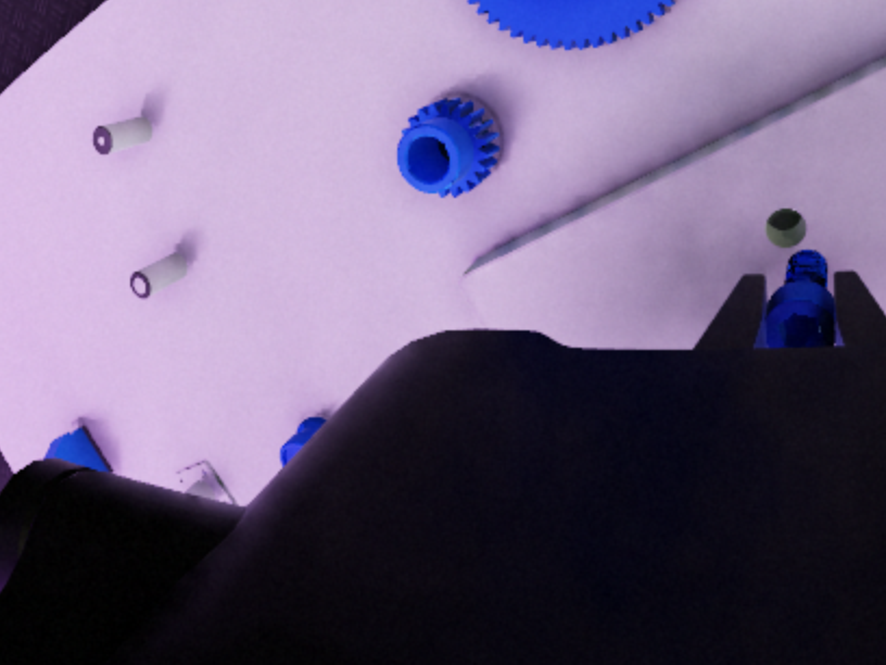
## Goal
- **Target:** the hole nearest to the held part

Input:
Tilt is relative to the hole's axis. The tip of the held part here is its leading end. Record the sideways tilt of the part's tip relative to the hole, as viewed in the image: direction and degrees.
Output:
Right, 8°
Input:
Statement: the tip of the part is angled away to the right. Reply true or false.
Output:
true
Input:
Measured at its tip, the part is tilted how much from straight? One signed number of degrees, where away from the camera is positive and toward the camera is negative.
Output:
-5°
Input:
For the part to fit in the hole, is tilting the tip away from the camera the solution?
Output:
Yes
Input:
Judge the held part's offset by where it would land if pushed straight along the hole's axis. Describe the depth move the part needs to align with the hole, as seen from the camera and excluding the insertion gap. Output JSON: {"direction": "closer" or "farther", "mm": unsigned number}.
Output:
{"direction": "closer", "mm": 3.5}
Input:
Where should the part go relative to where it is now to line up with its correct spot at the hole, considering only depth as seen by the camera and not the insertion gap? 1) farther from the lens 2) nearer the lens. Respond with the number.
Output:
2
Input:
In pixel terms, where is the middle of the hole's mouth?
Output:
(785, 228)
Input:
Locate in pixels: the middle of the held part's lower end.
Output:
(807, 267)
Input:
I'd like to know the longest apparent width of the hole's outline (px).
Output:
40 px
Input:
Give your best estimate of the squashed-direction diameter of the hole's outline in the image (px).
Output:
38 px
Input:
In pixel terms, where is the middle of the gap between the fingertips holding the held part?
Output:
(793, 293)
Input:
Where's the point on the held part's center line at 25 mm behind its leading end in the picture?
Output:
(799, 325)
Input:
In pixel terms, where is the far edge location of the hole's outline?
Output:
(789, 247)
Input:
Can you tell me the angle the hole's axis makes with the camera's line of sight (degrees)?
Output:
16°
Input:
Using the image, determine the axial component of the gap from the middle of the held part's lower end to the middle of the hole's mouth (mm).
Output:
19.0 mm
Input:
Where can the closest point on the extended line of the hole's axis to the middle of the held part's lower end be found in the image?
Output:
(790, 253)
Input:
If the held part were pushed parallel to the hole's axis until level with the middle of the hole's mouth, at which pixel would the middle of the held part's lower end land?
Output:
(801, 240)
